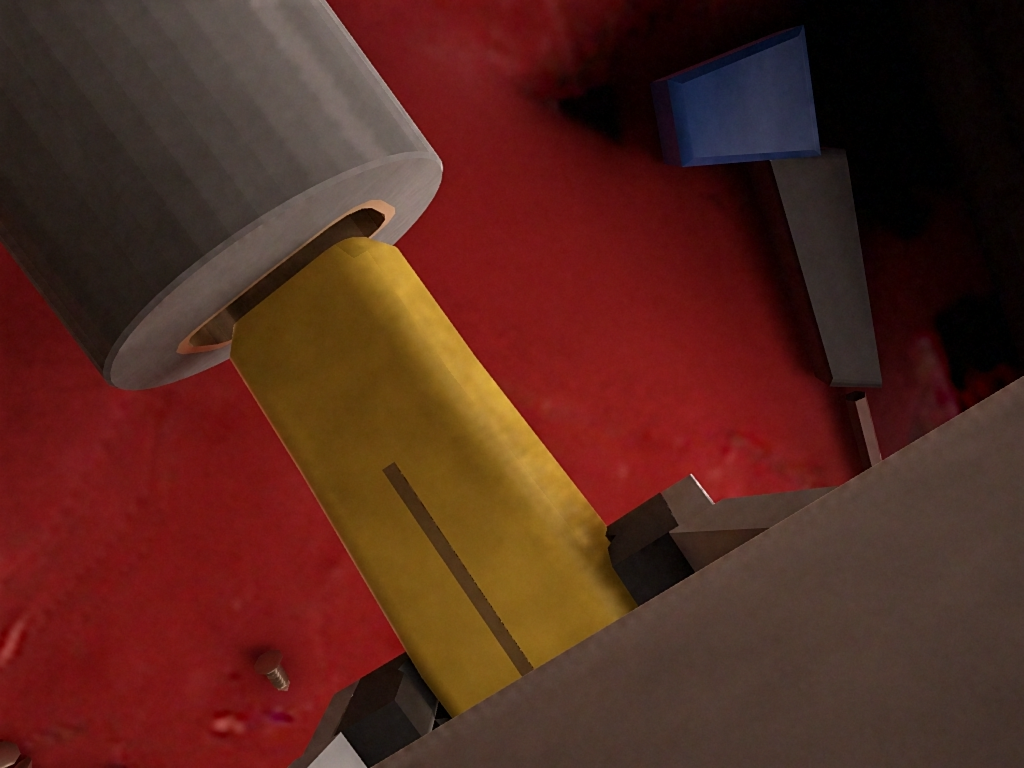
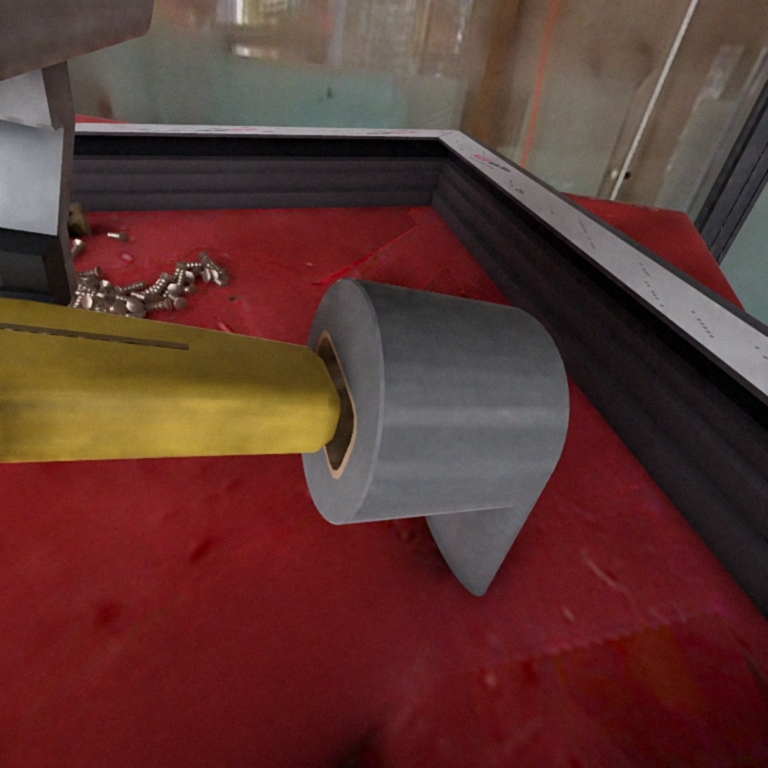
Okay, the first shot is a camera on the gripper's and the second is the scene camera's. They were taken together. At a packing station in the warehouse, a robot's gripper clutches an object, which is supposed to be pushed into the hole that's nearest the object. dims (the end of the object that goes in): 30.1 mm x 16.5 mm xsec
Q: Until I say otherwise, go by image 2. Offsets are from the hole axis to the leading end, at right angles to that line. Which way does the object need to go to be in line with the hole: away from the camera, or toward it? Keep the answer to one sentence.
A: It needs to go away from the camera.

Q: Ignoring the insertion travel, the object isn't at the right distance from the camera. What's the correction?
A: Move it farther from the camera.

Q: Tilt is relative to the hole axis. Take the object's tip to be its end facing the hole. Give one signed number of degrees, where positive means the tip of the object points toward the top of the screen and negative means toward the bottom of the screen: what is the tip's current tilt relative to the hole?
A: -1.7

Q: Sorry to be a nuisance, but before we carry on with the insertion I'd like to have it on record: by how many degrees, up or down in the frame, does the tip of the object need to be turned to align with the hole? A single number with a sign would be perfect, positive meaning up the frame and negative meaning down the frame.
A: +1.7°

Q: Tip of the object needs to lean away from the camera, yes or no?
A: Yes
